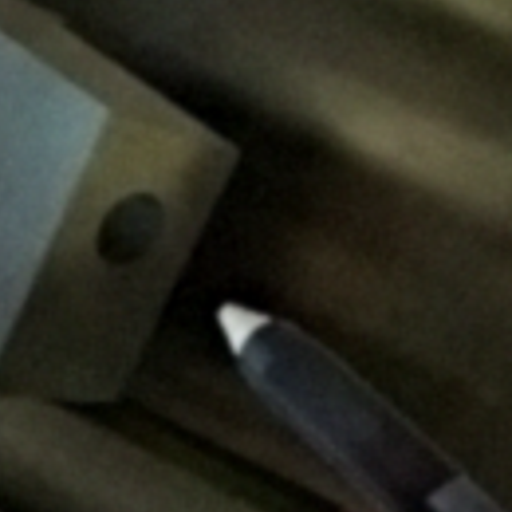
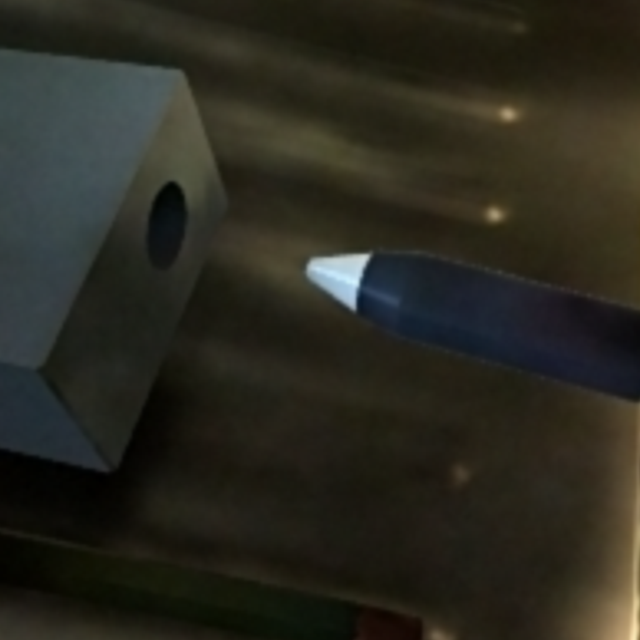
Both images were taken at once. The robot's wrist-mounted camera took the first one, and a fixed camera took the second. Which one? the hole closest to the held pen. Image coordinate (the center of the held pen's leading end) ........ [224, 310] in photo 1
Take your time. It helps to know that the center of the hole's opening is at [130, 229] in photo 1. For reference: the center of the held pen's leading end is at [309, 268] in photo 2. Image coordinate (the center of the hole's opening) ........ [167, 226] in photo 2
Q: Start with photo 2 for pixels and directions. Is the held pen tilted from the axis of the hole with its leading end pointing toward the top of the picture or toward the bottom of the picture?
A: Up

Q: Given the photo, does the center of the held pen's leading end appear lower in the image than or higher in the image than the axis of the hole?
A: Lower

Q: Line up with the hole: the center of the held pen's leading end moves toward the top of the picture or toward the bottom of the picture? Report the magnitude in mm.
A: Up, 2.4 mm
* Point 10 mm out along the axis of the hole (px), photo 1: [174, 263]
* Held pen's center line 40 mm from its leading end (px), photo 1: [419, 487]
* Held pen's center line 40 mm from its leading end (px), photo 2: [619, 350]
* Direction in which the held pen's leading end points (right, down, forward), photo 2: [-0.93, -0.26, 0.27]
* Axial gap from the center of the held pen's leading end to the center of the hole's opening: 20.1 mm
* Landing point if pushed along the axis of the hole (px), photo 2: [166, 244]
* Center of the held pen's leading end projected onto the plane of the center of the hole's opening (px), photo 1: [134, 240]
